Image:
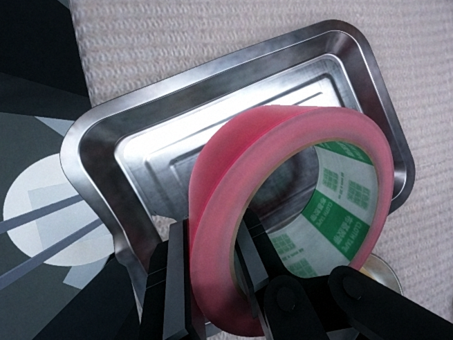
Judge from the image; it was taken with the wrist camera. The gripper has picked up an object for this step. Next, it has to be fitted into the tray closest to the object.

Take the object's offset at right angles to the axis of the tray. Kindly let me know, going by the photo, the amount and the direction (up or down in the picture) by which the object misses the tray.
Down, 7.5 mm

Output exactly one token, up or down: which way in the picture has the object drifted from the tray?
down

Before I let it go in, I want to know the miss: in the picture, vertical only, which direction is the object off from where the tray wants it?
Down

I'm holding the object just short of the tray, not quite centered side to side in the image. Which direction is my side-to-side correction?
Rightward.

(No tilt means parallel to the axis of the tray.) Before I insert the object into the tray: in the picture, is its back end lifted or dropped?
Dropped

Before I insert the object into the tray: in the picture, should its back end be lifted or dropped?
Lifted

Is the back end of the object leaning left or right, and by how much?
Right, 14°

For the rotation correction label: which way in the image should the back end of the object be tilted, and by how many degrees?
Left, 14°
